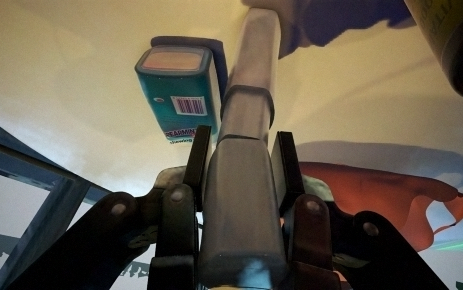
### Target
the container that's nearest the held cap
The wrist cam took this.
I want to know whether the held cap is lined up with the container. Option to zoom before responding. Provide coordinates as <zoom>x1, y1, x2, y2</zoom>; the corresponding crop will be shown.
<zoom>120, 60, 350, 290</zoom>
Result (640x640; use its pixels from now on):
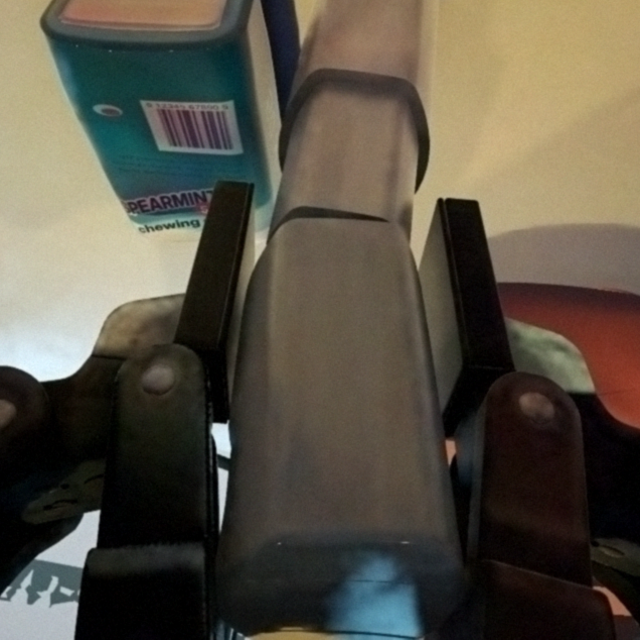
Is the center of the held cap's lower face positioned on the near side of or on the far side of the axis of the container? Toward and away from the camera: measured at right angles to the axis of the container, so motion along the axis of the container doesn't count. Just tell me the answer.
far side
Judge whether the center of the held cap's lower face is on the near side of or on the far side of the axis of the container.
far side
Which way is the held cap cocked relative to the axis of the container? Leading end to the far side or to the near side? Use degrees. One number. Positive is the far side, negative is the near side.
13
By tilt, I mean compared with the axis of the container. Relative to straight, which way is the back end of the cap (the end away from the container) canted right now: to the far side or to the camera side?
Camera side
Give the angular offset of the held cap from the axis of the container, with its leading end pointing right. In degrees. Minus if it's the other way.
-8
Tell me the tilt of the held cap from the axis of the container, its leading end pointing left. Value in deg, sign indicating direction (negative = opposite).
8
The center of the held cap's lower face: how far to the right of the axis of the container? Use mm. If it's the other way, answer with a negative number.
0.5
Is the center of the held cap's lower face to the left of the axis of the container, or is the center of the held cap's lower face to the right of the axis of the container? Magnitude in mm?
right, 0.5 mm
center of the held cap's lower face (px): [330, 316]
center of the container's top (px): [333, 278]
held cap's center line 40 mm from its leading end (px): [335, 581]
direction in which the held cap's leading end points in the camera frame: [0.01, -0.70, 0.71]
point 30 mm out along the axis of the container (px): [304, 459]
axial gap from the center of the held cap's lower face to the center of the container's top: 6.3 mm
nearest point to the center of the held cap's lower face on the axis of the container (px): [328, 311]
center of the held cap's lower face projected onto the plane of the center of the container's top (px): [335, 284]
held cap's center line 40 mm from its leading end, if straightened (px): [287, 589]
